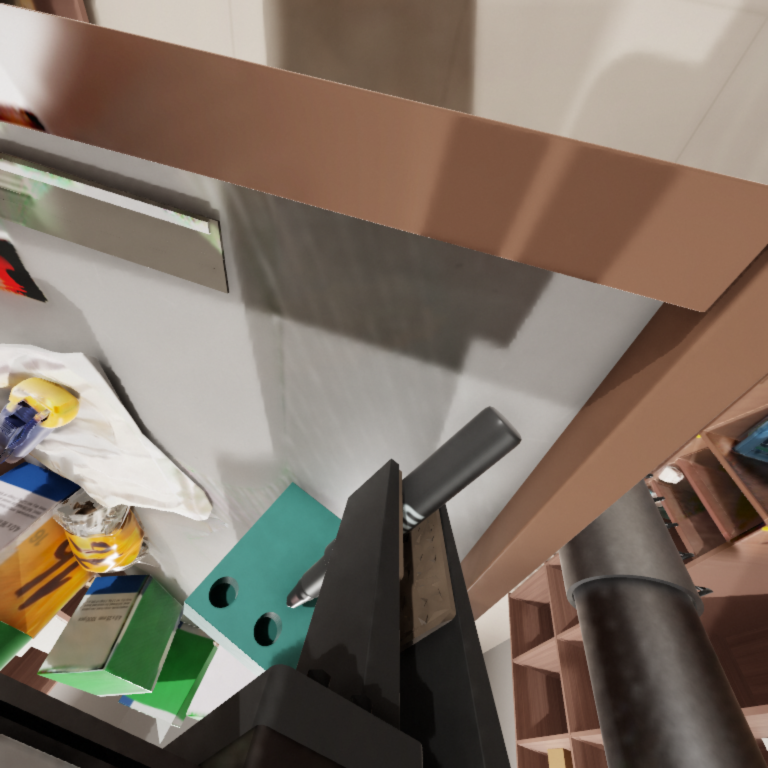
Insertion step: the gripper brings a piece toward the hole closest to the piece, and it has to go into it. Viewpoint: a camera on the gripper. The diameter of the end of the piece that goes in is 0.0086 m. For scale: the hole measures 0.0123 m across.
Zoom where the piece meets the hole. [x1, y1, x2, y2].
[220, 570, 330, 680]
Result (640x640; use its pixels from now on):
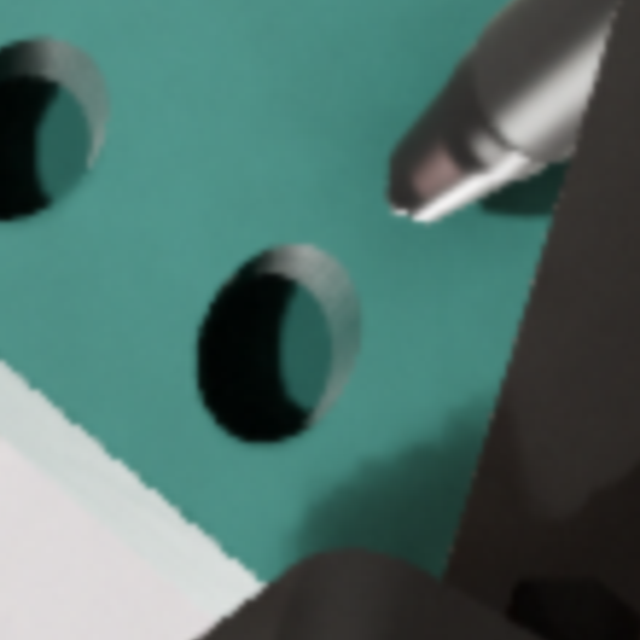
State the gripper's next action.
Swing the piece's back end 19° left and 16° down in the image, pivoting on its leading end. Move the piece 4.0 mm left and 6.7 mm down in the image. Then push it straight in.
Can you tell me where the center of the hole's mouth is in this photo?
(280,340)
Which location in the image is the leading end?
(394,199)
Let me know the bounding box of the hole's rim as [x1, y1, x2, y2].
[195, 244, 362, 443]
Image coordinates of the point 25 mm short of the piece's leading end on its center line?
(598,28)
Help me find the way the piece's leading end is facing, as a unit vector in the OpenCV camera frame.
[-0.67, 0.69, 0.28]
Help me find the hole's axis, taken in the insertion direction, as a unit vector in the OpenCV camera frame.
[-0.41, 0.66, 0.63]
